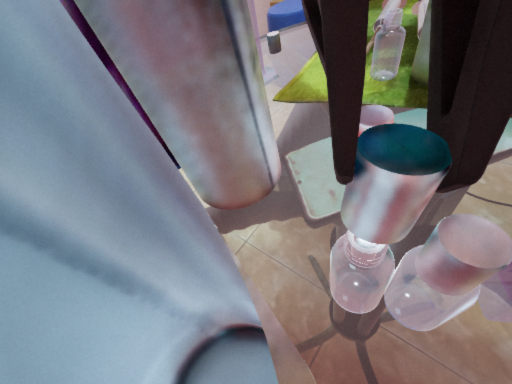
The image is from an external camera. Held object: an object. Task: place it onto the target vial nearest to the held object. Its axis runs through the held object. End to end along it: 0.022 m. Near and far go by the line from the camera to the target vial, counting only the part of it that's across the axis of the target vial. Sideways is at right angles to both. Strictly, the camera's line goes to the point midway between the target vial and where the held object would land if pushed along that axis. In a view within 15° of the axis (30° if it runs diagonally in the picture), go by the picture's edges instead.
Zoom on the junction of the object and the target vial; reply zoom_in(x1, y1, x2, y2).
zoom_in(260, 130, 470, 340)
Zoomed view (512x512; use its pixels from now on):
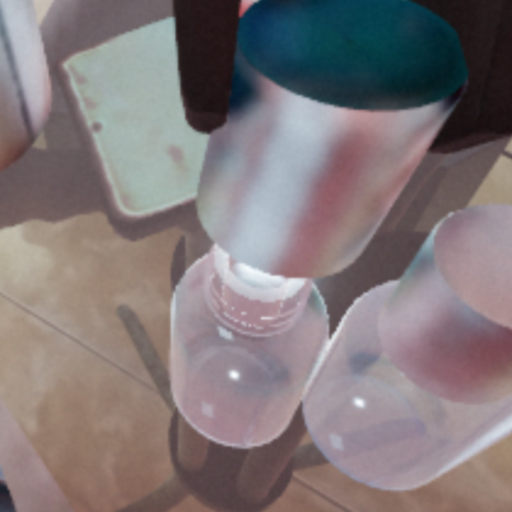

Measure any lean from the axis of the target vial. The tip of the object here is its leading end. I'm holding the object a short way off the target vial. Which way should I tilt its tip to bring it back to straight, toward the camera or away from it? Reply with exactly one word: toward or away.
away

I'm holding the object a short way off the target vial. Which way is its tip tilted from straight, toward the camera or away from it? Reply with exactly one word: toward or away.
toward

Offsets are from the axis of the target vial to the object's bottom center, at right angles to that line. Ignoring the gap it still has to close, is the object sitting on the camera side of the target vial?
Yes

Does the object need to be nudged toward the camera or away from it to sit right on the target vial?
Away from it

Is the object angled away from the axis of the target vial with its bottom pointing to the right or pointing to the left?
Left

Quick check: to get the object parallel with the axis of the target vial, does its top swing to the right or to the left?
Left

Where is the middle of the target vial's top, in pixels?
[260, 261]

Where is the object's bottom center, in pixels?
[278, 209]

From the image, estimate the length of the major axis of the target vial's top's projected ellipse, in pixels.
100 px

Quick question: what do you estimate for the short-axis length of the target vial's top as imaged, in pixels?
77 px

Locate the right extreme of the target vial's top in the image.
[309, 275]

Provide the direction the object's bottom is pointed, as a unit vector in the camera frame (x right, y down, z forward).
[0.10, 0.68, 0.72]

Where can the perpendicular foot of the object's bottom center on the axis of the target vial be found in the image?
[283, 162]

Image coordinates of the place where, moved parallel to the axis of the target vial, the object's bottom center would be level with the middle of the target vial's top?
[255, 303]

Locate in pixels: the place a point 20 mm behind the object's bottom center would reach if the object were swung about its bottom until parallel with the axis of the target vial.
[314, 68]

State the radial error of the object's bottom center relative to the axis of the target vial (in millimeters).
6.4 mm
